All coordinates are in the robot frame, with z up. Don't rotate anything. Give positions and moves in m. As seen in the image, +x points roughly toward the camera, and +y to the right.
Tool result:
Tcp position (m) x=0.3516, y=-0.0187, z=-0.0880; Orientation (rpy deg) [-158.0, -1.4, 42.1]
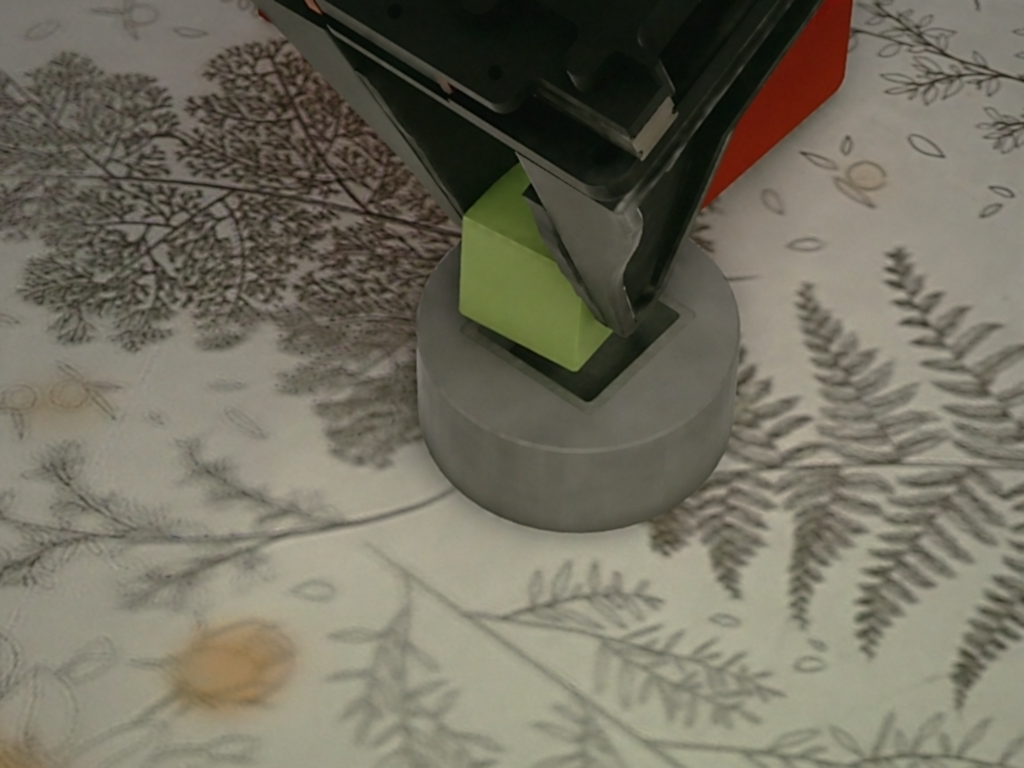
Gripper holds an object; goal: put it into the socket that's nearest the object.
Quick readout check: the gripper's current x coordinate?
0.3516
